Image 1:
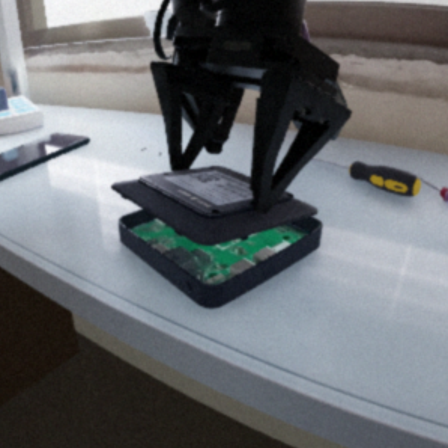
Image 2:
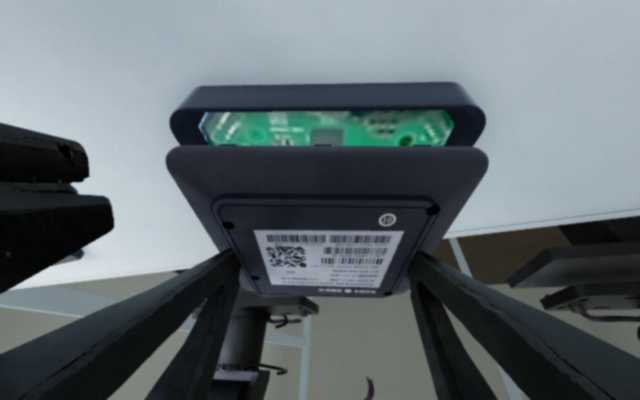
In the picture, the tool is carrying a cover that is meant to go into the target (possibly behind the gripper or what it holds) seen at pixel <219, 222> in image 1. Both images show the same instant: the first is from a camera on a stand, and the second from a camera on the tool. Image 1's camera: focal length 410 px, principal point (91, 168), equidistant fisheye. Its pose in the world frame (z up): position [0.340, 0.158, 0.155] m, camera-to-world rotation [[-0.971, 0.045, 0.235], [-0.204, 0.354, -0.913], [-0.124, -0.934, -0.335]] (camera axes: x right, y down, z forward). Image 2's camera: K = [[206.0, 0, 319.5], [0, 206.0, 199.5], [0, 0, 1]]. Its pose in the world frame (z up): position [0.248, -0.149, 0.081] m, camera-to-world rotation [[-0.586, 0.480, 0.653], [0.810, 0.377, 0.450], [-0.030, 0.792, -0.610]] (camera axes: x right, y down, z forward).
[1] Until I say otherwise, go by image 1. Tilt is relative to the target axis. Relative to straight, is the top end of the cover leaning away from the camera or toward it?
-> It leans 6 degrees away from the camera.

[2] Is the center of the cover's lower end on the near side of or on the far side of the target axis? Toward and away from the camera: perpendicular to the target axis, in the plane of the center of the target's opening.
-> near side

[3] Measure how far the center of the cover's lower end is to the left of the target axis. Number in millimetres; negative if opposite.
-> 4.1

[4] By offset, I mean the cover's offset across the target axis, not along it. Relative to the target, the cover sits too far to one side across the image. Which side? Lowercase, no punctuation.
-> left

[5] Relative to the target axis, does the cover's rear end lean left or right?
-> right

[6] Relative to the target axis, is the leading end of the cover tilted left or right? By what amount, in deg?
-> left, 7°

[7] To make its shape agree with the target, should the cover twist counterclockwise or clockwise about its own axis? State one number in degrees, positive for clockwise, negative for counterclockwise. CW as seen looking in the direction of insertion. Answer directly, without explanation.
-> -1

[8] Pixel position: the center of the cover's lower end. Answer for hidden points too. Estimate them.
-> (213, 203)

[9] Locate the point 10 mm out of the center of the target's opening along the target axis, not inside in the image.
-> (219, 209)

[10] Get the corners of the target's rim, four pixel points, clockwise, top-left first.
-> (115, 218), (223, 180), (325, 223), (210, 288)

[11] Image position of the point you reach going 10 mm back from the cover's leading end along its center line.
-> (215, 188)

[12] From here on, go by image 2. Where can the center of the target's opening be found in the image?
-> (324, 207)

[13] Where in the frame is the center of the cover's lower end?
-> (323, 240)

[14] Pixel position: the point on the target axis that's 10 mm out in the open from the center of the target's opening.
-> (324, 224)

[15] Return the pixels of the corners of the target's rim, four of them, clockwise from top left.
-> (160, 113), (494, 108), (399, 251), (253, 249)

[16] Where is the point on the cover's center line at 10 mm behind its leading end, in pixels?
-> (323, 258)

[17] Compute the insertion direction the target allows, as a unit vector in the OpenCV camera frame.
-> [0.03, -0.79, 0.61]

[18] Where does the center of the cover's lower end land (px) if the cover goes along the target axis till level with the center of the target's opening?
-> (324, 213)

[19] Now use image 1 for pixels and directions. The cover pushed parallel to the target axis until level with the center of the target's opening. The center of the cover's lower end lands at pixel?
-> (213, 224)

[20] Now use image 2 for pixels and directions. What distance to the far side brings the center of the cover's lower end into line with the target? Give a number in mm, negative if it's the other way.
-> -5.2

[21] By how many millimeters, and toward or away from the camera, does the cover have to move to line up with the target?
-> 5.2 mm toward the camera.

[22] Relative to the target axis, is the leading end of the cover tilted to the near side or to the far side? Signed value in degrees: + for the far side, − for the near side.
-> 9

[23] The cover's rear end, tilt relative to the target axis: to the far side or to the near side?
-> near side
